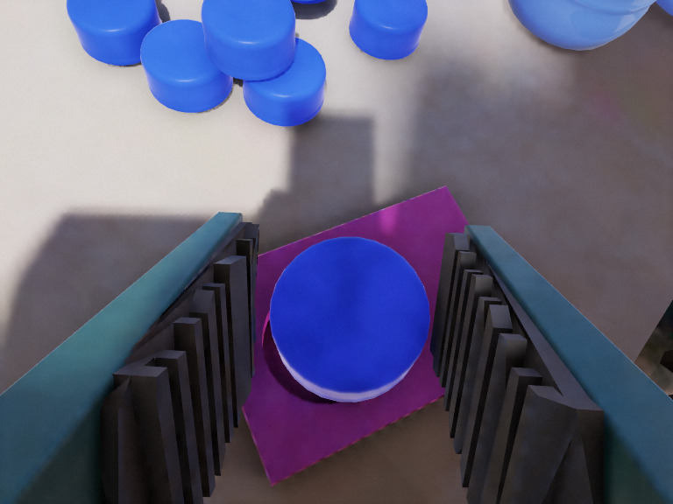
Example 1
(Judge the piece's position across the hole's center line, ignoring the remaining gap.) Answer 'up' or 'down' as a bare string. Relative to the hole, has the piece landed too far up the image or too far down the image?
down

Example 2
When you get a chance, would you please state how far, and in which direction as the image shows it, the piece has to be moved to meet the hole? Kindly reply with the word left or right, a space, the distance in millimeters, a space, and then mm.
left 2 mm

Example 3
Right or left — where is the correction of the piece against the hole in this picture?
Left

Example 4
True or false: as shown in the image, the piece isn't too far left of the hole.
True

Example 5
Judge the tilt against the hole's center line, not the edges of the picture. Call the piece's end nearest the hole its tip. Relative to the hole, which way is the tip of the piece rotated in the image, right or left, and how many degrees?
Right, 7 degrees

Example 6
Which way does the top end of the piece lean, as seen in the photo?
Left

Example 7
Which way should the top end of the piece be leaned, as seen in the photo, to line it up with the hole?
Right
